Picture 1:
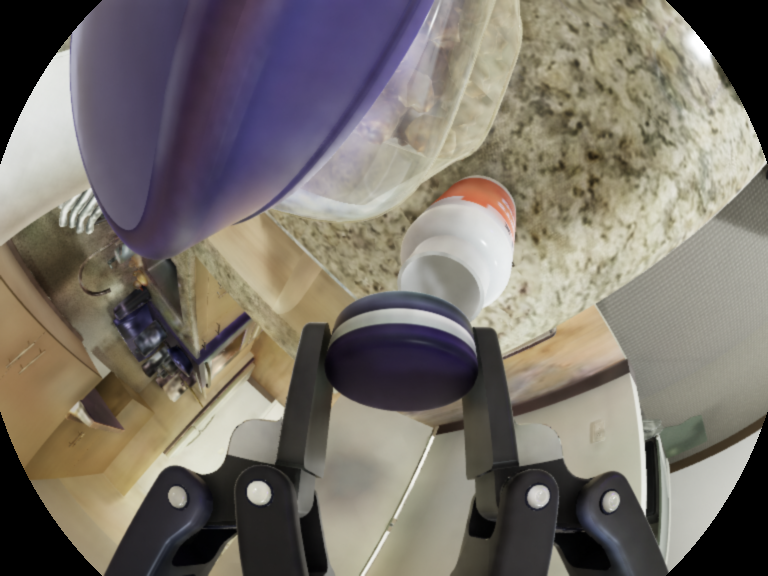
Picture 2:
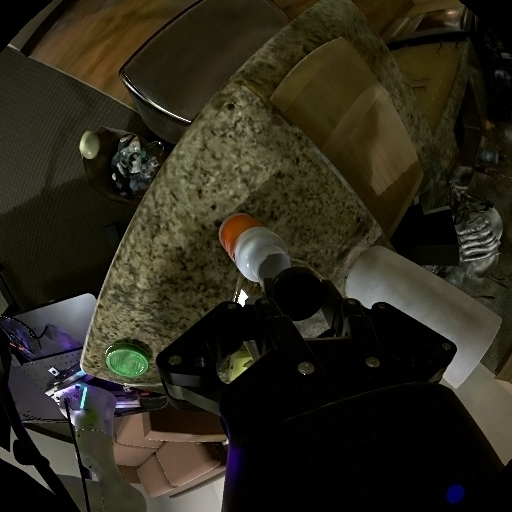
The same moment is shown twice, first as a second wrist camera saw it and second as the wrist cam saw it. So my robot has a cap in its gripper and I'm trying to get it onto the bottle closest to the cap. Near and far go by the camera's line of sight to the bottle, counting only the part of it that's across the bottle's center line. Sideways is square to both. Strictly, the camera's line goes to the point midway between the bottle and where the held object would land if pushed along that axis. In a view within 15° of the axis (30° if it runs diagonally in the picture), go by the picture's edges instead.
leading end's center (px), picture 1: [403, 339]
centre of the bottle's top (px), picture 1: [439, 292]
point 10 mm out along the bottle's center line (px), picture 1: [430, 308]
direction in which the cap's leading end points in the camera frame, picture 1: [0.09, -0.68, 0.72]
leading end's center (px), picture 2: [295, 290]
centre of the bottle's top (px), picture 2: [275, 269]
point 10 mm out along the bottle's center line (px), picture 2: [280, 275]
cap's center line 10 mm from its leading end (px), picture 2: [297, 296]
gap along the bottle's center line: 30 mm
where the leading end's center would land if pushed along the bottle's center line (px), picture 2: [277, 272]
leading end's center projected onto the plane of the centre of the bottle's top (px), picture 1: [434, 284]
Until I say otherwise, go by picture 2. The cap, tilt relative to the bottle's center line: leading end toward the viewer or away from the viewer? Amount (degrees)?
away, 19 degrees
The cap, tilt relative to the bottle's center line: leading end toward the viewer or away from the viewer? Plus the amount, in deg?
away, 19 degrees
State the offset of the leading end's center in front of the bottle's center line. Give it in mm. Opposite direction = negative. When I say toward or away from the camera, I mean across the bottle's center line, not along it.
-4
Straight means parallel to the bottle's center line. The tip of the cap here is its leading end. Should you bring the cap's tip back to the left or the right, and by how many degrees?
The left, 10°
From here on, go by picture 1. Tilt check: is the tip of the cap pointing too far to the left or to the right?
left
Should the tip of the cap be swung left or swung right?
It should be swung right.
